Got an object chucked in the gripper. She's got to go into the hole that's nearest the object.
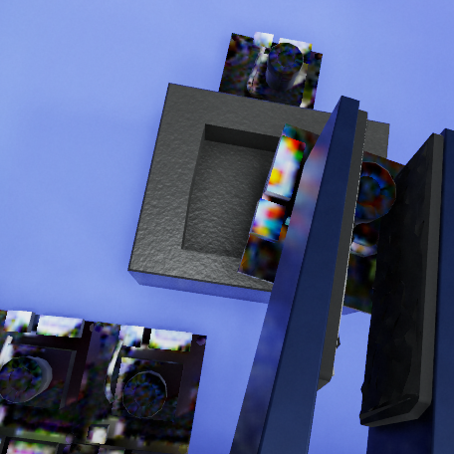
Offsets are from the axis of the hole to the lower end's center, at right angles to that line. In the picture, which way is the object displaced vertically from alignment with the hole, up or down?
Down
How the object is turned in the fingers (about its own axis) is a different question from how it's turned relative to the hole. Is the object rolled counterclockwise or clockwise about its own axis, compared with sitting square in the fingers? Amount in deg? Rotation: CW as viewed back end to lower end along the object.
clockwise, 2.6 degrees
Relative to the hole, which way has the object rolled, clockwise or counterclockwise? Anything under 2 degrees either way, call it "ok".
clockwise
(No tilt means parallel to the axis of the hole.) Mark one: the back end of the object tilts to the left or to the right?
right
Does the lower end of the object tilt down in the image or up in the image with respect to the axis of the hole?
up
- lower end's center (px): [333, 221]
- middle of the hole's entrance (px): [257, 195]
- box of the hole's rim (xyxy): [178, 123, 329, 270]
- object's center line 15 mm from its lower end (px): [351, 211]
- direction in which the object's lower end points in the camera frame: [-0.19, 0.23, 0.95]
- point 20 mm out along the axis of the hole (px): [264, 176]
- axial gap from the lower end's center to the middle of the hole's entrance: 3.69 cm
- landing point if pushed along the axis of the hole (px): [307, 246]
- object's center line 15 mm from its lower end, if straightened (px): [348, 207]
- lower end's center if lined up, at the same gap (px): [271, 158]
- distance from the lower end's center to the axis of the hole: 2.20 cm
